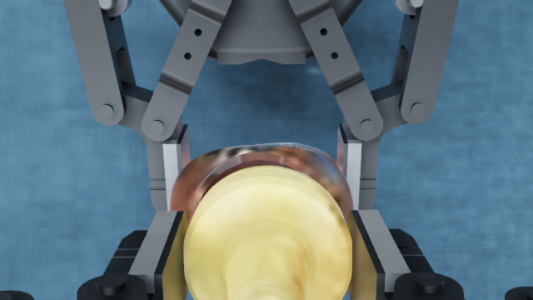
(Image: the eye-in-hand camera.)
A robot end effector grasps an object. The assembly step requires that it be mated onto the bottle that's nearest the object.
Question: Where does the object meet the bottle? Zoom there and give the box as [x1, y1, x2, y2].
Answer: [50, 30, 320, 300]
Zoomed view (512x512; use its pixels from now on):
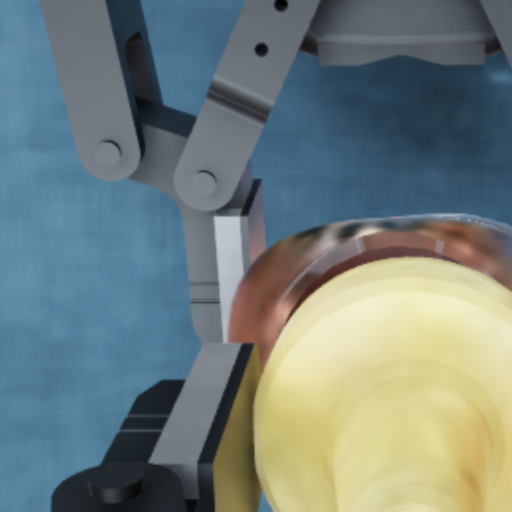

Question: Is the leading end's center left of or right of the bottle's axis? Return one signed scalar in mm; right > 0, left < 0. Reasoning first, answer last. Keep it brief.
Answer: Leading end at (413, 404), bottle at (400, 374)
Gap along the axis ≈ 7.6 mm
Pushed straight on, it lands at (413, 396)
Its miss has a component of 13.3 px right
Scale that way ≈ 6.91 px/mm
Offset = 13.3 / 6.91 = 1.9 mm
Answer: 1.9

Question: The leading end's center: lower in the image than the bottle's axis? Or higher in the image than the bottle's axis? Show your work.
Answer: Leading end at (413, 404), bottle at (400, 374)
Gap along the axis ≈ 7.6 mm
Pushed straight on, it lands at (413, 396)
Its miss has a component of 22.0 px down in the image
Scale that way ≈ 6.91 px/mm
Offset = 22.0 / 6.91 = 3.2 mm
Answer: lower

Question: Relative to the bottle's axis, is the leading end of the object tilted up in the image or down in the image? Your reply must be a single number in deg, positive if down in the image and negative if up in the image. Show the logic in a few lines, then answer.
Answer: Leading end at (413, 404)
30 mm back along its center line: (413, 483)
If it were straight, that would be at (413, 442)
The difference has a component of 41.6 px down in the image
At about 8.87 px/mm, that's 41.6 / 8.87 = 4.7 mm
Its back end leans asin(4.7 / 30) = 9° that way, so its leading end points up in the image
Answer: -9

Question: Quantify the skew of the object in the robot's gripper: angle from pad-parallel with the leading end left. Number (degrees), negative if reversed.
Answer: -1
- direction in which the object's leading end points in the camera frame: [0.00, -0.15, 0.99]
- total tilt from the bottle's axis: 9 degrees
